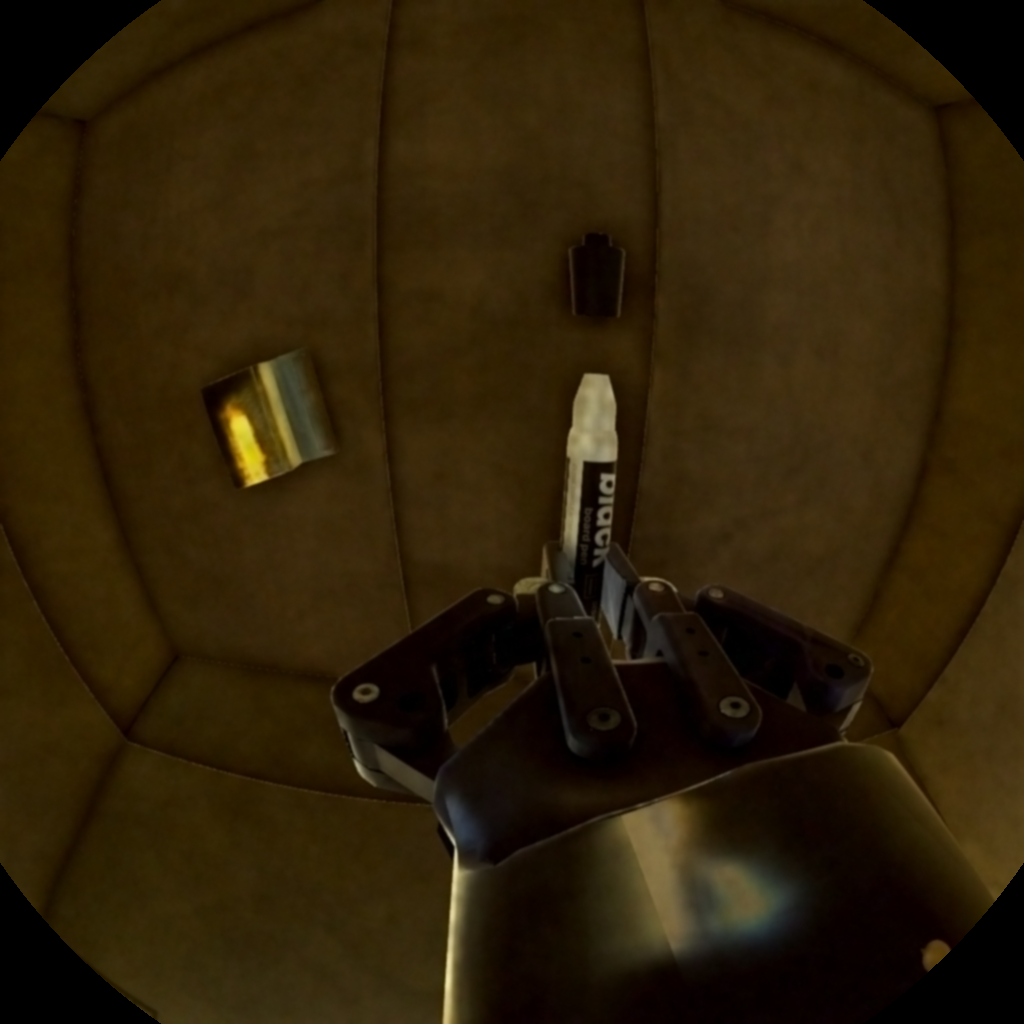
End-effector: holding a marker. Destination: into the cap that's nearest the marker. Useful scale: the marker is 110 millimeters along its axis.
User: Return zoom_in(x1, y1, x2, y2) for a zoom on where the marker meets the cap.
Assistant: zoom_in(500, 260, 750, 510)
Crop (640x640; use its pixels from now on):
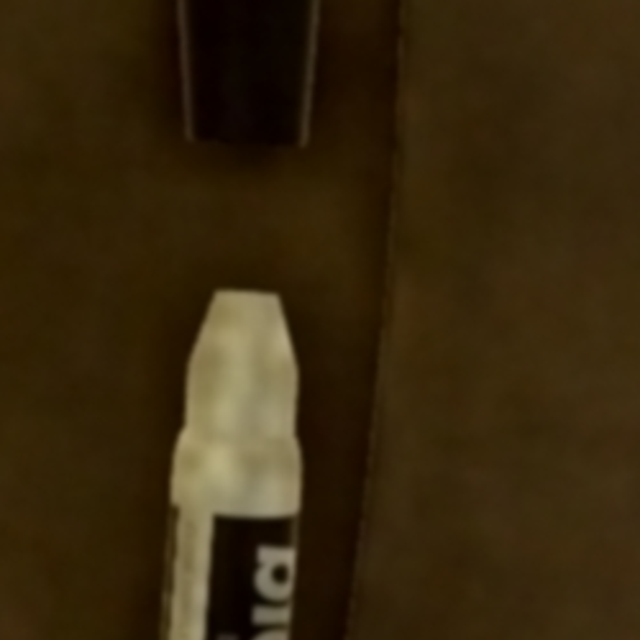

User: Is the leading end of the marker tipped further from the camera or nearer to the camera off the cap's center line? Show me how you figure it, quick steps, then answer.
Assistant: If it were straight, the marker would be seen about 97° from end-on
It's seen about 88° from end-on
Its rear end leans 97 - 88 = 9° nearer to the camera, so its leading end points further from the camera
So: Further

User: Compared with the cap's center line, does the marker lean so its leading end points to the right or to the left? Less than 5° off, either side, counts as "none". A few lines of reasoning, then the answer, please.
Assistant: Leading end at (246, 293)
30 mm back along its center line: (233, 516)
If it were straight, that would be at (235, 507)
The difference has a component of 1.2 px to the left
At about 7.26 px/mm, that's 1.2 / 7.26 = 0.2 mm
Its rear end leans asin(0.2 / 30) = 0° that way
So: none

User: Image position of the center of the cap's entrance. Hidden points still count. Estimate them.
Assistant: (246, 141)

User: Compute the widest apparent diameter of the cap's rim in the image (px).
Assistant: 113

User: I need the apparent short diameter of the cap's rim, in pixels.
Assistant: 1

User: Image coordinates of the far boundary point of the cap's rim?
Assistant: (246, 141)

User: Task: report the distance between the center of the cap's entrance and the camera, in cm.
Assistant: 14.8 cm

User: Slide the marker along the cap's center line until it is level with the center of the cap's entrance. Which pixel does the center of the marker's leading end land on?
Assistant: (251, 141)

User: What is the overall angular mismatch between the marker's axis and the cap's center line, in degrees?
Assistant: 10
